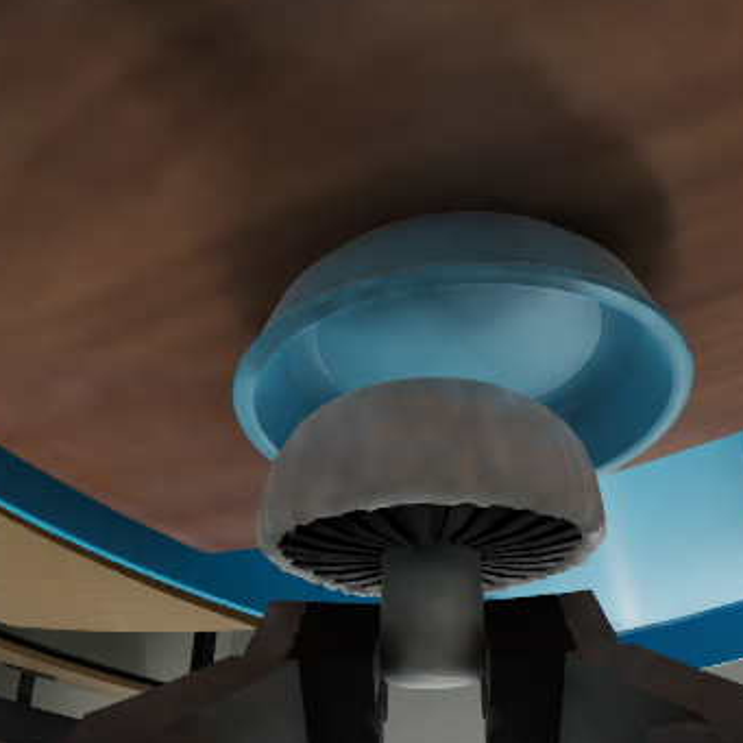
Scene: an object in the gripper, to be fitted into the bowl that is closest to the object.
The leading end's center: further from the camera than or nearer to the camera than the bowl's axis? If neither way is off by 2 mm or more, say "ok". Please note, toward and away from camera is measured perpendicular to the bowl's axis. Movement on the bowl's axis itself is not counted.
Nearer
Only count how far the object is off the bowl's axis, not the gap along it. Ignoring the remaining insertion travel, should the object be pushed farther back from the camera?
Yes.
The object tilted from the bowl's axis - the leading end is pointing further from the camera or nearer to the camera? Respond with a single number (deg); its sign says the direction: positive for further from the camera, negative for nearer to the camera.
0
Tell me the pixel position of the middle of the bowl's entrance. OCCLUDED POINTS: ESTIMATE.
(465, 425)
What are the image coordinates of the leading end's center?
(429, 436)
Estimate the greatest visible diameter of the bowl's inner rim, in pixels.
423
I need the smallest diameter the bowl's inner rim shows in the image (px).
214
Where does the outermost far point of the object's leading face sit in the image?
(433, 484)
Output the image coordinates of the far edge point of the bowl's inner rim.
(464, 504)
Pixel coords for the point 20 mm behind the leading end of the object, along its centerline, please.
(431, 568)
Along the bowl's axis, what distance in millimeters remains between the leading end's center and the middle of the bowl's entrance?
5.5 mm
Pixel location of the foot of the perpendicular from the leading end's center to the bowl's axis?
(467, 455)
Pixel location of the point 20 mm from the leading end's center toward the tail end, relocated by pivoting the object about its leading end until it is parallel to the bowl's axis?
(431, 568)
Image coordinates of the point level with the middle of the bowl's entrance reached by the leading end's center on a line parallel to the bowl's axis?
(428, 403)
